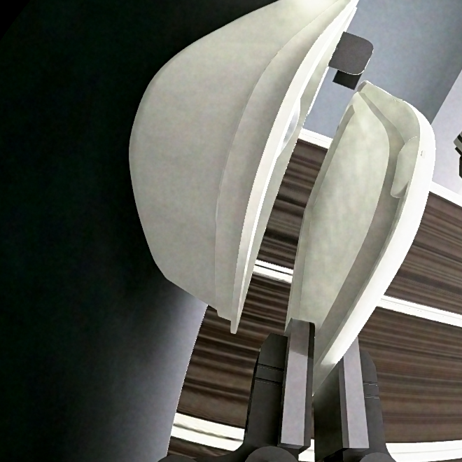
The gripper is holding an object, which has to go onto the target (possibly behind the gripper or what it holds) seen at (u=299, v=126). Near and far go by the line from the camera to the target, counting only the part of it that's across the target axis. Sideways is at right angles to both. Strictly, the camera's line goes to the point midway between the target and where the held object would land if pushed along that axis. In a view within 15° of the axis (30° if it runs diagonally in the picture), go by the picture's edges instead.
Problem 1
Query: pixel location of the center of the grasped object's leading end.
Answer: (324, 193)

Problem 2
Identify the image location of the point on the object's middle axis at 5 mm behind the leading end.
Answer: (333, 196)

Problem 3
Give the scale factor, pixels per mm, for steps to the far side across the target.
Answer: 0.2

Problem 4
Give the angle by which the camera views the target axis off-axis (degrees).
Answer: 89°

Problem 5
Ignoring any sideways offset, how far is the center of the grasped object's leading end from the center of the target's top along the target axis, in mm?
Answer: 24 mm

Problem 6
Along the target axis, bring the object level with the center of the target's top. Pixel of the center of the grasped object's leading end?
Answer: (281, 178)

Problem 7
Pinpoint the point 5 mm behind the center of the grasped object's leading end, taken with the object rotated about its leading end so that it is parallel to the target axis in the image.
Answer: (333, 196)

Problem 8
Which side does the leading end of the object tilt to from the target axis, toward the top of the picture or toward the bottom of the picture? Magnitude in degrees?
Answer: 0°

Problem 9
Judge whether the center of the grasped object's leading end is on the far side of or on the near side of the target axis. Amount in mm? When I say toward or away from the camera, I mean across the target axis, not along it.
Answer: Hard to tell from this view: somewhere between 8 mm to the near side and 14 mm to the far side. I'd look again from closer, or from another side.

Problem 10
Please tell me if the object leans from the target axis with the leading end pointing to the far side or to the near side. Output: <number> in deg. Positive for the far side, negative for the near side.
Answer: +1

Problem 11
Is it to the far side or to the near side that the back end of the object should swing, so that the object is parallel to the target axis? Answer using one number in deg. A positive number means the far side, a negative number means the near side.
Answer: +1

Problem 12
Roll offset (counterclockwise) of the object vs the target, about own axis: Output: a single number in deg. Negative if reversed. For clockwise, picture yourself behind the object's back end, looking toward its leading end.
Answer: -21

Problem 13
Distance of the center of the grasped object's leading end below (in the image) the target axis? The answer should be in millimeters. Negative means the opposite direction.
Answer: +28

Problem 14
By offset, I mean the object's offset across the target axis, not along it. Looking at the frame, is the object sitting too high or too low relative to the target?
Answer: Too low

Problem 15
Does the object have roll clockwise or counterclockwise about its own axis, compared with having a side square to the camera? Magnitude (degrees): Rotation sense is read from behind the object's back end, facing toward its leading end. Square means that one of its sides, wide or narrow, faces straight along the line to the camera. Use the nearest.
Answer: counterclockwise, 24°

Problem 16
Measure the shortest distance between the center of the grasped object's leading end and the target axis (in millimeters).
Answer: 29 mm
